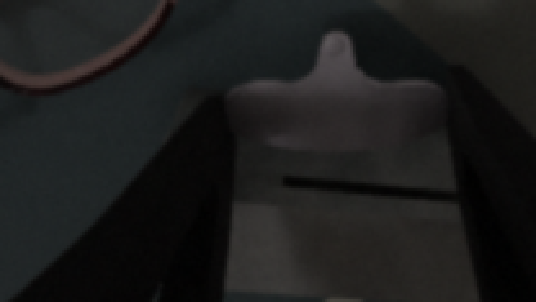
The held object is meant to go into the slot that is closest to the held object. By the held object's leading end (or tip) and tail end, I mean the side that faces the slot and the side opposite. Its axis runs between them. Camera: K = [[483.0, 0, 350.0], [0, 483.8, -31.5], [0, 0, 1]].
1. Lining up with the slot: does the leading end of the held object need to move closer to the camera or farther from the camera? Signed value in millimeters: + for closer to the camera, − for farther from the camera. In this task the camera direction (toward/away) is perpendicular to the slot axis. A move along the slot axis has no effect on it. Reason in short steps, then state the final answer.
Leading end at (335, 149), slot at (378, 190)
Gap along the axis ≈ 20.3 mm
Pushed straight in, it lands at (321, 218)
Its miss has a component of 43.4 px closer to the camera
Scale that way ≈ 3.74 px/mm
Offset = 43.4 / 3.74 = 11.6 mm
So: -11.6

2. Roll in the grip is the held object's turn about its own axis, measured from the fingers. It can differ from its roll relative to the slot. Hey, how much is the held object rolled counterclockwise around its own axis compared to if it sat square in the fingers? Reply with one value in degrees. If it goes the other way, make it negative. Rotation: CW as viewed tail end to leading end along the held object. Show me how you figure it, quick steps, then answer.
Across its leading end, its midline runs from (276, 149) to (394, 148)
Square in the fingers, that would run from (276, 149) to (394, 149)
So it's rolled about 0°
So: 0

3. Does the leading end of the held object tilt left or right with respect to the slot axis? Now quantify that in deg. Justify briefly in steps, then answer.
Leading end at (335, 149)
20 mm back along its center line: (336, 67)
If it were straight, that would be at (352, 68)
The difference has a component of 16.2 px left
At about 5.48 px/mm, that's 16.2 / 5.48 = 3.0 mm
Its tail end leans asin(3.0 / 20) = 9° that way, so its leading end points right
So: right, 9°

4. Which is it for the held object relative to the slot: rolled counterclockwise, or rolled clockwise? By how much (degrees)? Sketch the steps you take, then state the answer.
Across its leading end, its midline runs from (276, 149) to (394, 148)
Matched to the slot, that would run from (276, 150) to (394, 148)
So it's rolled about 0°
So: 0°
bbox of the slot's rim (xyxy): [282, 175, 472, 204]
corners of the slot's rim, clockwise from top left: (283, 175), (469, 193), (472, 204), (282, 186)
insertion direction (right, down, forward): [-0.17, 0.89, 0.42]
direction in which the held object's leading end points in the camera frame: [-0.02, 0.90, 0.43]
